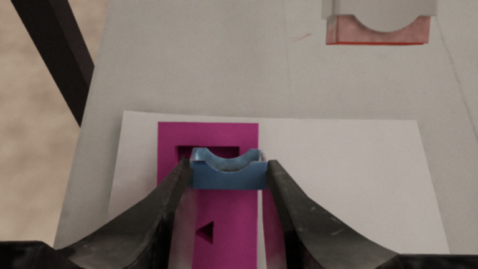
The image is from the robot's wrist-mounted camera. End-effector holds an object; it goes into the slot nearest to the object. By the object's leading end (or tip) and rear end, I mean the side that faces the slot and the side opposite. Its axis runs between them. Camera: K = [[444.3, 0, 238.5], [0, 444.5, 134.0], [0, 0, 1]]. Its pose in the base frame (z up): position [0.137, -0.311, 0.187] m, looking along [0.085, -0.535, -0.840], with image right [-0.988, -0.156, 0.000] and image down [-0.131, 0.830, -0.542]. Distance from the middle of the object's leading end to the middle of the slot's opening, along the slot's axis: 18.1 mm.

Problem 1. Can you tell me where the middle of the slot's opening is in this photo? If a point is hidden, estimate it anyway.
(207, 159)
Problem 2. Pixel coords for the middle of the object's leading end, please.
(227, 161)
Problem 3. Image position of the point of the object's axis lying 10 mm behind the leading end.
(228, 170)
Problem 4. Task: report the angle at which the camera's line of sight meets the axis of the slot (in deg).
4
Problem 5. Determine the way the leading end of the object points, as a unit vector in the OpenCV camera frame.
[-0.04, -0.22, 0.97]
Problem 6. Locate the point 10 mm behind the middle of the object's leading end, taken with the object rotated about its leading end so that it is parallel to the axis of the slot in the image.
(227, 162)
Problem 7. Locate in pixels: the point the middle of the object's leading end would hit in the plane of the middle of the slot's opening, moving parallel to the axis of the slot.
(227, 159)
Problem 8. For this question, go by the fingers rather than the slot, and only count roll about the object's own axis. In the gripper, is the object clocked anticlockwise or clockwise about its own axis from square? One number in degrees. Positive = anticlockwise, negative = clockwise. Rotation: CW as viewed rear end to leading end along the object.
-1
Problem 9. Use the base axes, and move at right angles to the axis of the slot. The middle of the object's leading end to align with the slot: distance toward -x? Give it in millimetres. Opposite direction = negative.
-7.6
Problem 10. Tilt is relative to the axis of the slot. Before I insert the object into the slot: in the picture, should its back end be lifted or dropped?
Lifted
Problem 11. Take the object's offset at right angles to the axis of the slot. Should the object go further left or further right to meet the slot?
left
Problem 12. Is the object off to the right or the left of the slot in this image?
The right
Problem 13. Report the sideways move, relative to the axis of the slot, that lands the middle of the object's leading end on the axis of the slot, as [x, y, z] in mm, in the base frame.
[7.6, 1.5, 0.1]
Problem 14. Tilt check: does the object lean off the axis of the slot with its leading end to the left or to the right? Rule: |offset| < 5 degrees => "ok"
ok
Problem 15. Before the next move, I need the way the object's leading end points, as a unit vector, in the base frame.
[0.15, -0.70, -0.70]
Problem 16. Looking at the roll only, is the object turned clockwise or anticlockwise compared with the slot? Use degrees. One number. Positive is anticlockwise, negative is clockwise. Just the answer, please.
-1
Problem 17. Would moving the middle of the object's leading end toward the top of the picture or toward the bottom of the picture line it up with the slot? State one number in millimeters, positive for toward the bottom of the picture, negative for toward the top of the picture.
+0.2
